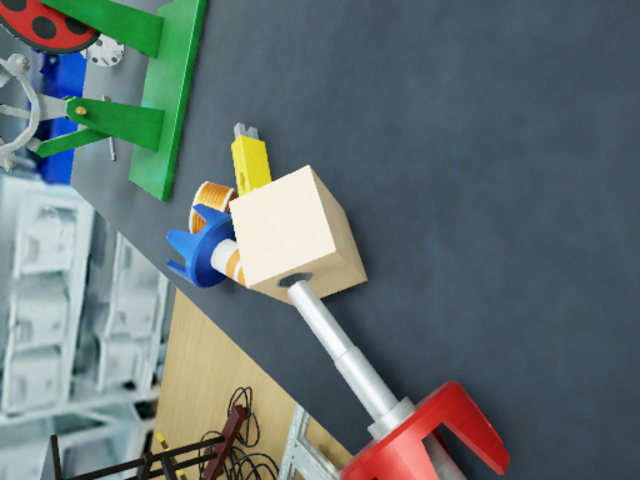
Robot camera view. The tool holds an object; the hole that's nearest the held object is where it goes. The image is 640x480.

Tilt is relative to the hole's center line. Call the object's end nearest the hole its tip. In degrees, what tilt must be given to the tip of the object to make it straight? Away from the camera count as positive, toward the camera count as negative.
-3°

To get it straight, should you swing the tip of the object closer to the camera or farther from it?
closer

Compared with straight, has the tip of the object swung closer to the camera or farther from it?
farther

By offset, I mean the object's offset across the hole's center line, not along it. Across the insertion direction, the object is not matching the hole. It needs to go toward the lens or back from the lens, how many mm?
Back from the lens, 4 mm.

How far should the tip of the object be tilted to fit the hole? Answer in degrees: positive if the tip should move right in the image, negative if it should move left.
+20°
